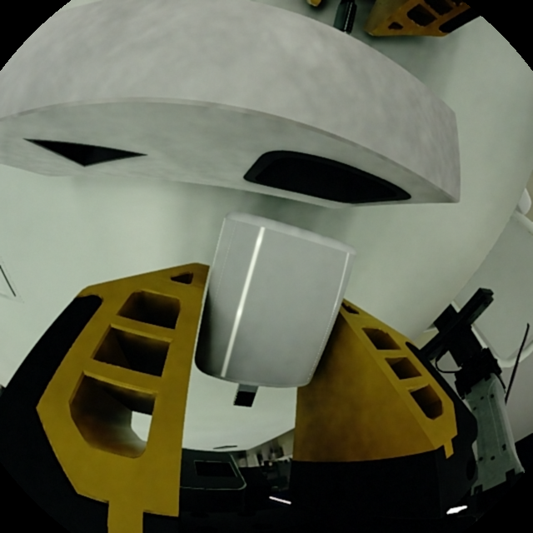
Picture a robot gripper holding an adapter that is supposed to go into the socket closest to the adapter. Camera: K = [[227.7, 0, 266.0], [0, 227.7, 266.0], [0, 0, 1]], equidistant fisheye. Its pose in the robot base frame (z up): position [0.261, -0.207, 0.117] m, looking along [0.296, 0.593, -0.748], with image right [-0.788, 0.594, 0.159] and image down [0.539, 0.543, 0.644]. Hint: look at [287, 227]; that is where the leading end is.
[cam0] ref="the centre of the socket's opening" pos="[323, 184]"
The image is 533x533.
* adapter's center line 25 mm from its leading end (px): [264, 307]
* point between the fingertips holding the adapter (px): [261, 290]
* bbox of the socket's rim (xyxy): [256, 158, 396, 201]
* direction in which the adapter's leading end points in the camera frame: [0.26, -0.95, -0.14]
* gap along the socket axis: 15.9 mm
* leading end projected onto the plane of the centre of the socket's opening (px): [295, 175]
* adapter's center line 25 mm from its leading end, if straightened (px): [274, 309]
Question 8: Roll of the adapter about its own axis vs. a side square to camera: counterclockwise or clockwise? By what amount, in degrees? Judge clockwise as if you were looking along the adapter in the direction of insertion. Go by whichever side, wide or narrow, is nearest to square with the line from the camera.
15° clockwise
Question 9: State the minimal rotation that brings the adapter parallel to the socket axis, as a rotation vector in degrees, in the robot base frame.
[-2, -3, 6]
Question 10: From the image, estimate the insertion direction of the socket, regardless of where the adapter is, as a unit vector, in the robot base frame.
[-0.68, -0.53, -0.50]
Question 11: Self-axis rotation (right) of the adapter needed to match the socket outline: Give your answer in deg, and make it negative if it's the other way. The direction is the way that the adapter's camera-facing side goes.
6
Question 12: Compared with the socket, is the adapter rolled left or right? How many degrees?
6° left
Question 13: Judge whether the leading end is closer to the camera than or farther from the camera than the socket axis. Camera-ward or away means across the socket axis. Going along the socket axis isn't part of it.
closer
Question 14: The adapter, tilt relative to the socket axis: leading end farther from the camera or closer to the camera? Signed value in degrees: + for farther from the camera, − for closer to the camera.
1
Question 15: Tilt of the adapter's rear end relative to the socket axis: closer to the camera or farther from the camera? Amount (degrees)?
1° closer
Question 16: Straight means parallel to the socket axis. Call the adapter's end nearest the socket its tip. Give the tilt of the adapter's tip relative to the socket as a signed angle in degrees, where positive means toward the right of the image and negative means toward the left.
+7°
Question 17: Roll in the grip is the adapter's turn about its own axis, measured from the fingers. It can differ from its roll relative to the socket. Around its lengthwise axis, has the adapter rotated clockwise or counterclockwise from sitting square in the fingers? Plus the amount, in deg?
5° counterclockwise
